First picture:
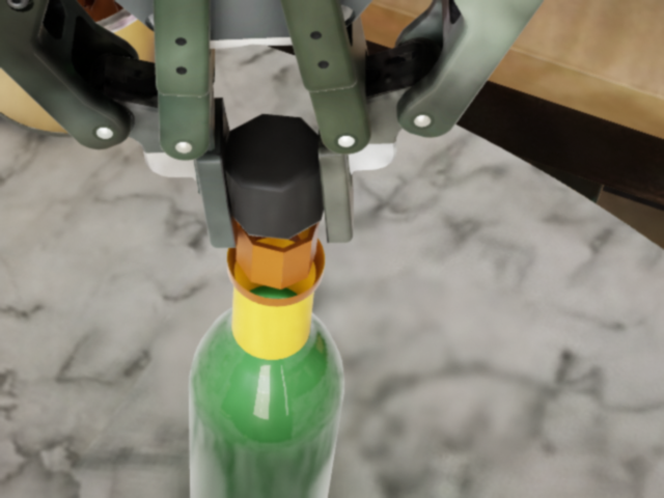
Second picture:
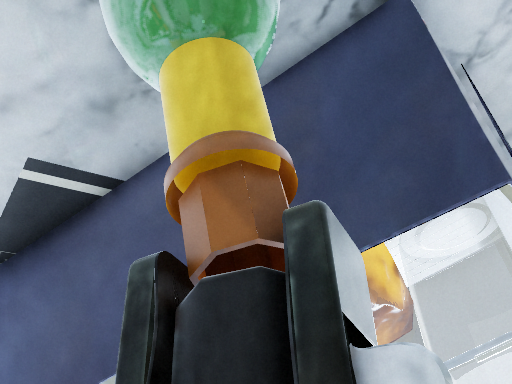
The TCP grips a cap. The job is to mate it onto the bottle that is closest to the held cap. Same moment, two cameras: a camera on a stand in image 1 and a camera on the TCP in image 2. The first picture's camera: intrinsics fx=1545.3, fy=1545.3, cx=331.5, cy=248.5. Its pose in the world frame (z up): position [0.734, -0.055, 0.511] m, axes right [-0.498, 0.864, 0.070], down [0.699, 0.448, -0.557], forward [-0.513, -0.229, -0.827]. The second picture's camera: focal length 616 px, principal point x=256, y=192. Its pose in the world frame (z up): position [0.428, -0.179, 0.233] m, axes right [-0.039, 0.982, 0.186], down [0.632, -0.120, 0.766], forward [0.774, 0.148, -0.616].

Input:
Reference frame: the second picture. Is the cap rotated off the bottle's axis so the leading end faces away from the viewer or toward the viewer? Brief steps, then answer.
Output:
Leading end at x=253, y=303
10 mm back along its center line: x=255, y=356
If it were straight, that would be at x=264, y=356
The difference has a component of 0.7 px toward the viewer
At about 2.46 px/mm, that's 0.7 / 2.46 = 0.3 mm
Its back end leans asin(0.3 / 10) = 2° that way, so its leading end points away from the viewer
=> away
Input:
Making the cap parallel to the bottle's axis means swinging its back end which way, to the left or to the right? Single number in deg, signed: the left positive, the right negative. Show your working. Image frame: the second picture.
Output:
Leading end at x=253, y=303
10 mm back along its center line: x=255, y=356
If it were straight, that would be at x=264, y=356
The difference has a component of 8.8 px to the left
At about 6.0 px/mm, that's 8.8 / 6.0 = 1.5 mm
Its back end leans asin(1.5 / 10) = 9° that way, so its leading end points to the right
=> -9
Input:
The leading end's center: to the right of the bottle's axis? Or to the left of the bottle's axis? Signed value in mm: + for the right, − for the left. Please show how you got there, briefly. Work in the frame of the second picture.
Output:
Leading end at x=253, y=303, bottle at x=249, y=273
Gap along the axis ≈ 6.2 mm
Pushed straight on, it lands at x=246, y=273
Its miss has a component of 2.4 px to the left
Scale that way ≈ 5.46 px/mm
Offset = 2.4 / 5.46 = 0.4 mm
=> -0.4
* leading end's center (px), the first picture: x=278, y=203
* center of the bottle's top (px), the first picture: x=278, y=218
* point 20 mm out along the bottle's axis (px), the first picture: x=282, y=173
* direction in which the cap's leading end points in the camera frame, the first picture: [0.06, 0.62, 0.78]
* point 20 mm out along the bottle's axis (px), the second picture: x=271, y=377
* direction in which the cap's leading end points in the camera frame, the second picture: [-0.04, -0.77, 0.64]
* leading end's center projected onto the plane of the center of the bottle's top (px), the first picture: x=277, y=217
